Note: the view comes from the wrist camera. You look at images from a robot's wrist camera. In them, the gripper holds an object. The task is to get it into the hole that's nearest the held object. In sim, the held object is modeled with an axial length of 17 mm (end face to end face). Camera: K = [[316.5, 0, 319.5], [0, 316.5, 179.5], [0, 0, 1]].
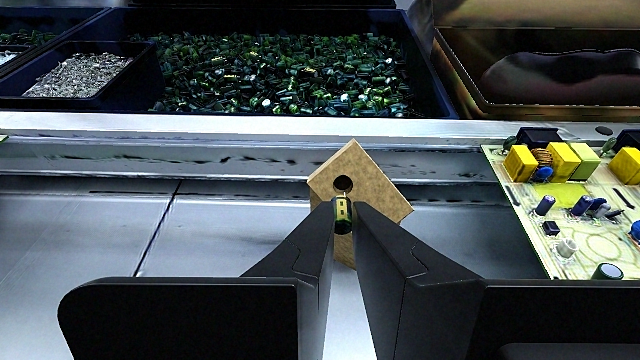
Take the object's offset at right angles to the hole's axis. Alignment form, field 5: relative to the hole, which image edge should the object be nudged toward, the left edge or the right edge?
Right edge
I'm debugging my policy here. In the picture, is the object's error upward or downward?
Upward
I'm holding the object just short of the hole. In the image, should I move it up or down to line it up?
down
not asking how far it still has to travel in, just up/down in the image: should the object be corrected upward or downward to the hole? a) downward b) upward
a
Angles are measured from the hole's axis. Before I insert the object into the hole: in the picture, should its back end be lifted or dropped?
Lifted
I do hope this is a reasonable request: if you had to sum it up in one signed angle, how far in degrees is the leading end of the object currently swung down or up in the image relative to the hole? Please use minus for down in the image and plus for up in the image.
+26°
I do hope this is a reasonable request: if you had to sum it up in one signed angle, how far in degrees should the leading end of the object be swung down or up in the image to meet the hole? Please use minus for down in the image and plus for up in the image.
-26°
